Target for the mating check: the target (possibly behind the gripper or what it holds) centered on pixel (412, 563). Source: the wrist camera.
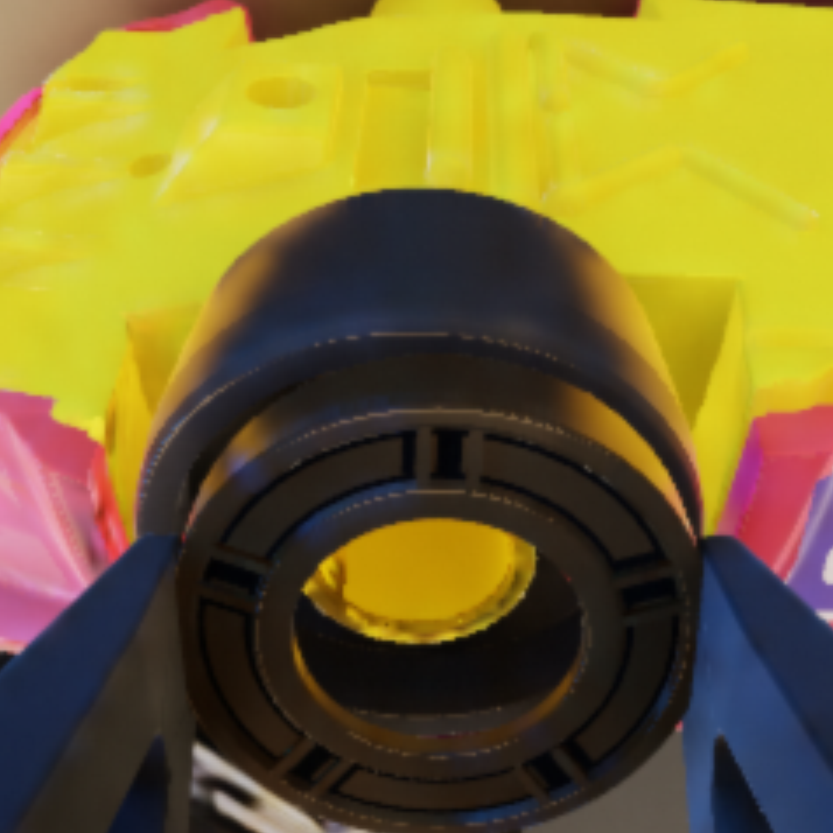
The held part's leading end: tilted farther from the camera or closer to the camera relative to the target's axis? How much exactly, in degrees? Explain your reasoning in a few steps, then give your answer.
If it were straight, the held part would be seen about 45° from end-on
It's seen about 34° from end-on
Its back end leans 45 - 34 = 11° closer to the camera, so its leading end points farther from the camera
=> farther, 11°
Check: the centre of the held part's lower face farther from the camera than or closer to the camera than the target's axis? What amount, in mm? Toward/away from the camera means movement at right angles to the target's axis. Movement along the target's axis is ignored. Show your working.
Leading end at (438, 579), target at (412, 563)
Gap along the axis ≈ 6.8 mm
Pushed straight on, it lands at (439, 520)
Its miss has a component of 44.1 px closer to the camera
Scale that way ≈ 8.94 px/mm
Offset = 44.1 / 8.94 = 4.9 mm
=> closer, 4.9 mm
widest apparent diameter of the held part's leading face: 506 px
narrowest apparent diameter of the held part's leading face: 414 px
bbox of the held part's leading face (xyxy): [185, 352, 690, 768]
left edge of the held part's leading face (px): (185, 568)
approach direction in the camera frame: [0.00, -0.45, 0.89]
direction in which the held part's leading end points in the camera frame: [-0.02, -0.27, 0.96]
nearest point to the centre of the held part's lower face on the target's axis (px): (410, 623)
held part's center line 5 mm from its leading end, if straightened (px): (437, 627)
